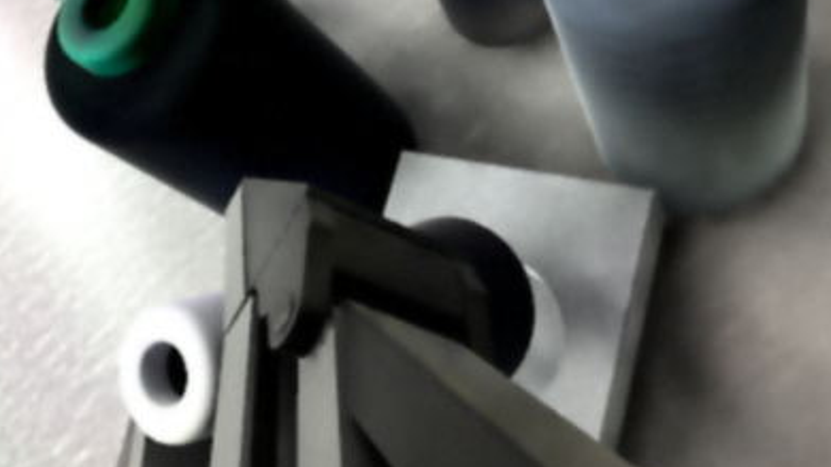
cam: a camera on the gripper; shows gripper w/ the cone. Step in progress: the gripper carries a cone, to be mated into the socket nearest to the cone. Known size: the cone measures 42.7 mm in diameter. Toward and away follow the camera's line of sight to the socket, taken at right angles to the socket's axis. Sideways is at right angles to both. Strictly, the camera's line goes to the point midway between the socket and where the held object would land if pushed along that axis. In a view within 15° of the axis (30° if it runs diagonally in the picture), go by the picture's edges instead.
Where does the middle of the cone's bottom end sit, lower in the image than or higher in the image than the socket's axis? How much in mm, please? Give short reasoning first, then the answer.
Leading end at [452, 306], socket at [479, 335]
Gap along the axis ≈ 24.2 mm
Pushed straight in, it lands at [483, 323]
Its miss has a component of 11.9 px up in the image
Scale that way ≈ 3.84 px/mm
Offset = 11.9 / 3.84 = 3.1 mm
Answer: 3.1 mm higher
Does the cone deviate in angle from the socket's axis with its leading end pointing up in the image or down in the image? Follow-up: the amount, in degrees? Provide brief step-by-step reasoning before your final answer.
Leading end at [452, 306]
50 mm back along its center line: [330, 335]
If it were straight, that would be at [363, 255]
The difference has a component of 86.1 px down in the image
At about 5.51 px/mm, that's 86.1 / 5.51 = 15.6 mm
Its tail end leans asin(15.6 / 50) = 18° that way, so its leading end points up in the image
Answer: 18° up
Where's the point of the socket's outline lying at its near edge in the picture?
[554, 376]
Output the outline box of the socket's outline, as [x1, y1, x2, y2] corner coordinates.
[402, 254, 563, 423]
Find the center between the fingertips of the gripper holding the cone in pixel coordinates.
[261, 302]
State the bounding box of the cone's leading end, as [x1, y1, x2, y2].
[377, 217, 537, 397]
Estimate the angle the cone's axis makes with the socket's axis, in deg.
18
